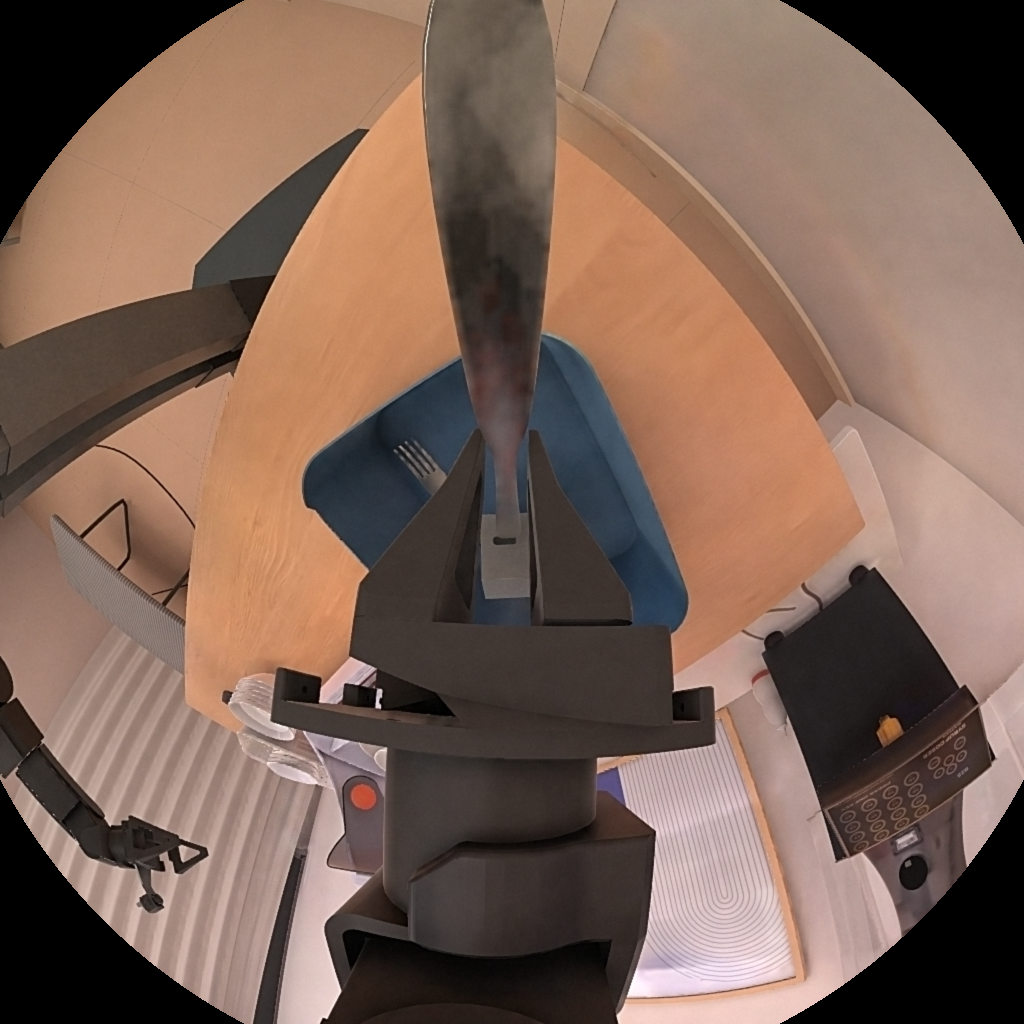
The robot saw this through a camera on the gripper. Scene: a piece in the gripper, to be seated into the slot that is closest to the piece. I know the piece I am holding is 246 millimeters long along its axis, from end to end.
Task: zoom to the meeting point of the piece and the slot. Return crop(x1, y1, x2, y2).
crop(450, 480, 570, 600)
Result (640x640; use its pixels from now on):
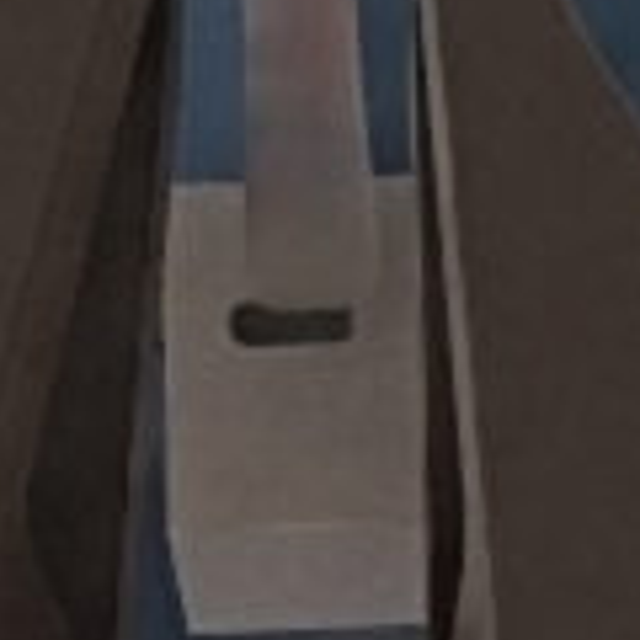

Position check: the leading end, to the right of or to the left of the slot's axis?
Right

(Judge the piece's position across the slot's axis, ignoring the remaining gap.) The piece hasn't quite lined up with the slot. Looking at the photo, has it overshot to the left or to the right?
It has overshot to the right.

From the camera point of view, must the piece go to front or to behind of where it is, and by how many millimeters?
To behind, 5.4 mm

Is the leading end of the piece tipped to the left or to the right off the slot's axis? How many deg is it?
1 degree right

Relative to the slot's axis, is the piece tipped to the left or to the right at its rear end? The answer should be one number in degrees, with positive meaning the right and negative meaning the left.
-1

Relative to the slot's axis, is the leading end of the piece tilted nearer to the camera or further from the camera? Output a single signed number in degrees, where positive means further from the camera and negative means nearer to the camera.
12

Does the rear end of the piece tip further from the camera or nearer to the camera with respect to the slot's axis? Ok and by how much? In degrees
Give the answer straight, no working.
12 degrees nearer

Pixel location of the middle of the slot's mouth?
(293, 322)

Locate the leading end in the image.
(313, 299)

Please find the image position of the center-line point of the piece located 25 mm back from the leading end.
(310, 240)

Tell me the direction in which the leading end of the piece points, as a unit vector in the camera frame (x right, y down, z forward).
[0.00, 0.30, 0.95]

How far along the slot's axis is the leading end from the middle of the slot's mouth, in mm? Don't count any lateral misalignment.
17.3 mm

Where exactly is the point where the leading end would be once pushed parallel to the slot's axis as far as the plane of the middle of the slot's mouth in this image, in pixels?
(314, 361)
